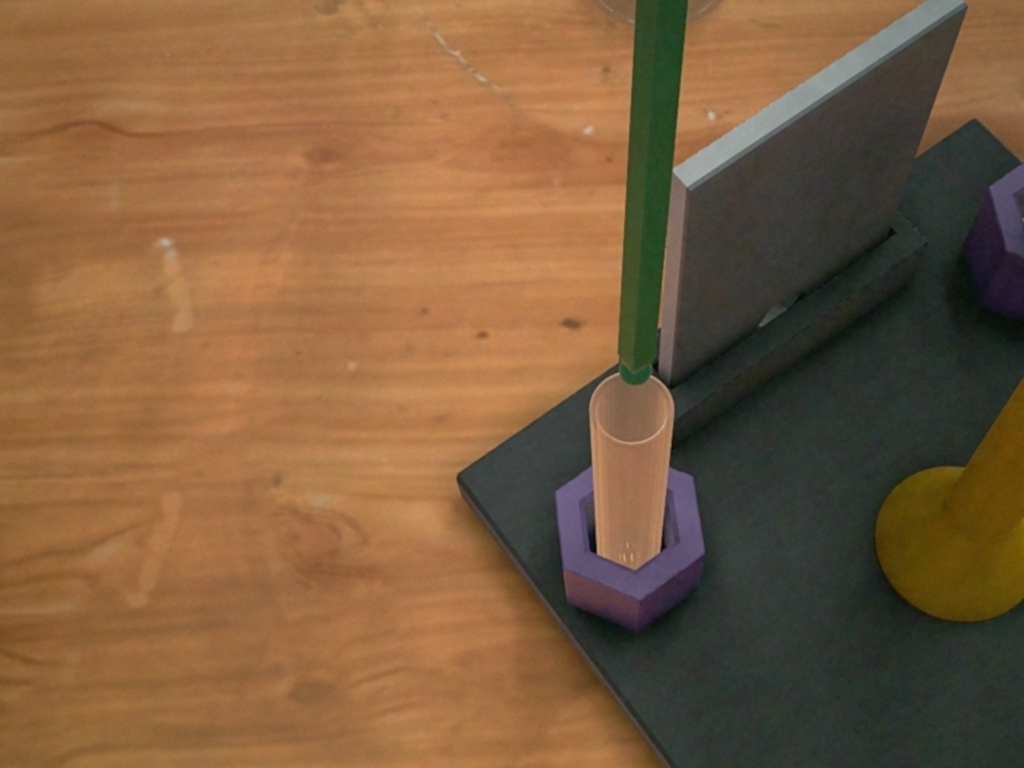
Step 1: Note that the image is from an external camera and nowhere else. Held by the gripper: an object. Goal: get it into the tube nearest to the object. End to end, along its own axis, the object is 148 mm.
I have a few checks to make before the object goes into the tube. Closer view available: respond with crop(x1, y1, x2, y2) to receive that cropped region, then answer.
crop(510, 210, 780, 480)
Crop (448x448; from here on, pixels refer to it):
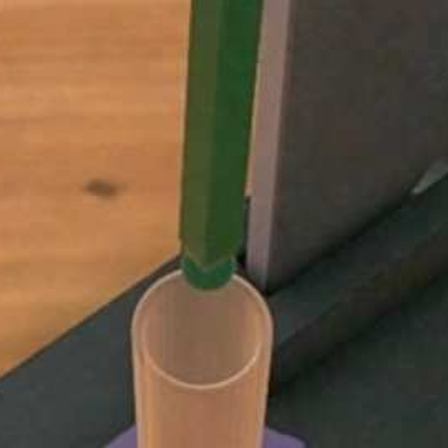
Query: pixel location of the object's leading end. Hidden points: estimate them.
(206, 280)
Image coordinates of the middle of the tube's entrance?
(201, 329)
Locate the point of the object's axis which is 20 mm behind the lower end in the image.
(217, 137)
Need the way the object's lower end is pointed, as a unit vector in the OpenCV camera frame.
[0.03, 0.56, 0.83]
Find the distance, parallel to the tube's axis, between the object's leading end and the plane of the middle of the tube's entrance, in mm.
12 mm
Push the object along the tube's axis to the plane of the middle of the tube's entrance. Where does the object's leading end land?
(205, 333)
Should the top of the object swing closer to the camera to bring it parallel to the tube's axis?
Yes
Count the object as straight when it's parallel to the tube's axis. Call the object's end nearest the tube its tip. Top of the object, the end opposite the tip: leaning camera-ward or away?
Away
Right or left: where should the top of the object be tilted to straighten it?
left
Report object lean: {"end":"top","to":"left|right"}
{"end":"top","to":"right"}
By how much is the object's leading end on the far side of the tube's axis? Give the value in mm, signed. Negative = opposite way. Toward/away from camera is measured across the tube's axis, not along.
0
